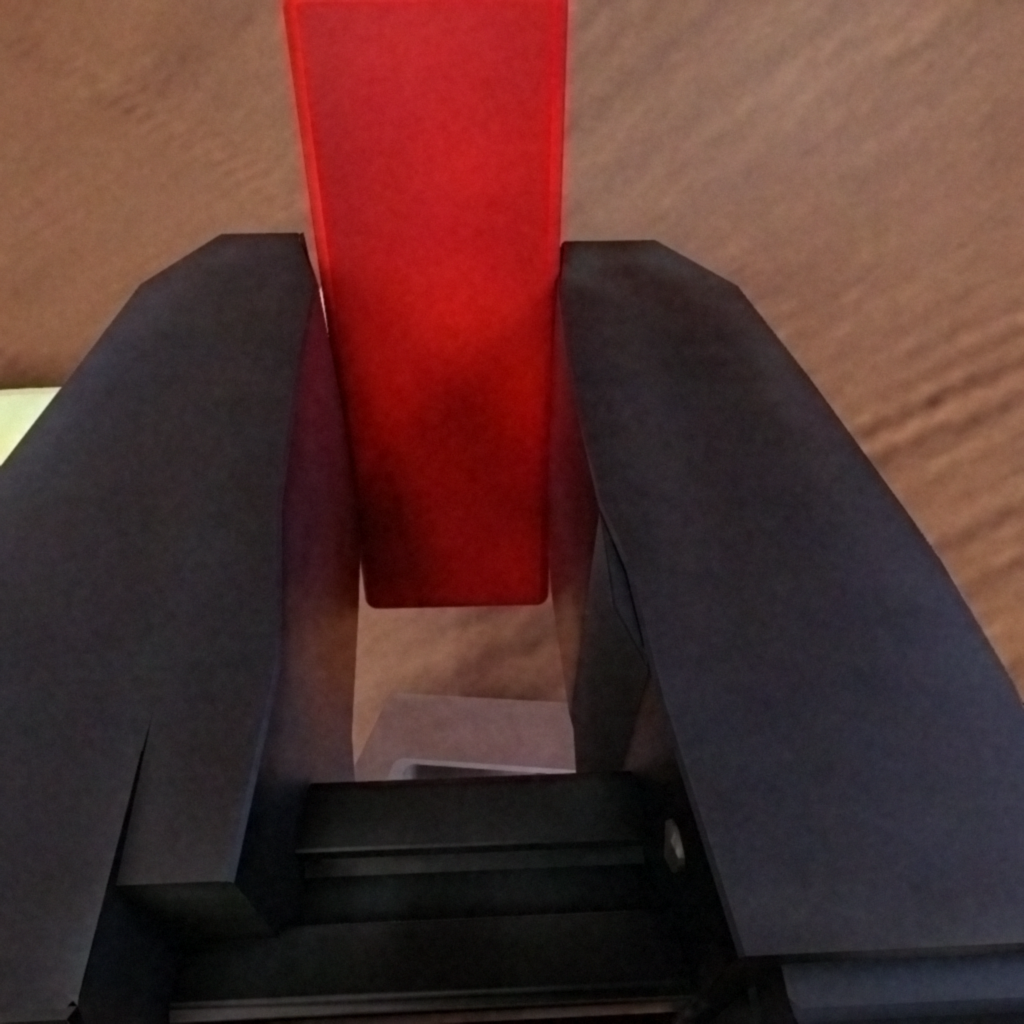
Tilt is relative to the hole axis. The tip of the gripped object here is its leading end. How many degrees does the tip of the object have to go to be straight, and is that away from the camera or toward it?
15°, toward the camera
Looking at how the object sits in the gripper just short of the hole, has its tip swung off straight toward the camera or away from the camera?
Its tip has swung 15° away from the camera.
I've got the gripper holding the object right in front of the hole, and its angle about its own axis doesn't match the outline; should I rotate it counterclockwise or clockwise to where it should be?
Rotate it 11° clockwise.
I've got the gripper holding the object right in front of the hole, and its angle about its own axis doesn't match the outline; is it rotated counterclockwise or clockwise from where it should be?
It's rotated 11° counterclockwise from where it should be.
